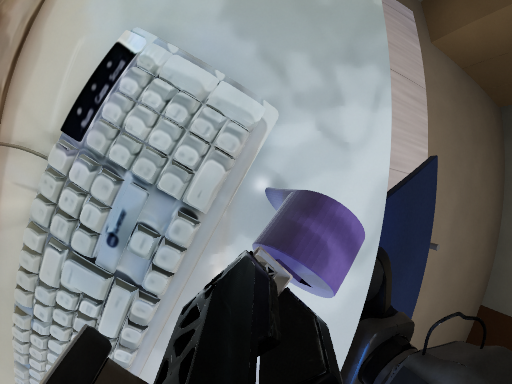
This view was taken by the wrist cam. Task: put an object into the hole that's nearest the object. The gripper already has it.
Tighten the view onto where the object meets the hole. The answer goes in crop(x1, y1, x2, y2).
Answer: crop(180, 170, 330, 320)
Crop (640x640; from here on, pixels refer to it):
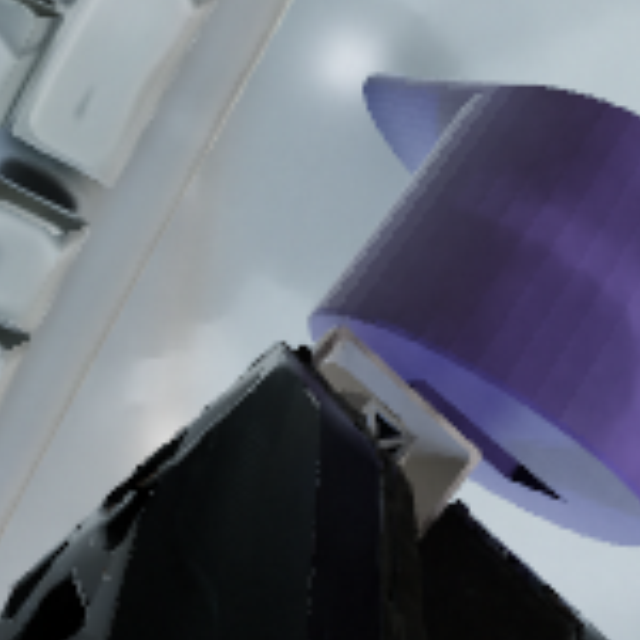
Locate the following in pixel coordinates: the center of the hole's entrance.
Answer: (476, 439)
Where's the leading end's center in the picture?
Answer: (396, 388)
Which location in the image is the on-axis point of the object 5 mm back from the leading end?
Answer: (370, 423)
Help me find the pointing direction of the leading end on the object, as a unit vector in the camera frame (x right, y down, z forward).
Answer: [0.61, -0.69, 0.40]
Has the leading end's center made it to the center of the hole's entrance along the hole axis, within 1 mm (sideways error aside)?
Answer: yes
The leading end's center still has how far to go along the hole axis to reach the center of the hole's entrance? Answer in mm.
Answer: 0.6 mm
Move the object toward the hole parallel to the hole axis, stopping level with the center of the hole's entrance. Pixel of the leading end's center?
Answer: (399, 383)
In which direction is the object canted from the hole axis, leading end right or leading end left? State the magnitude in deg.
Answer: right, 2°
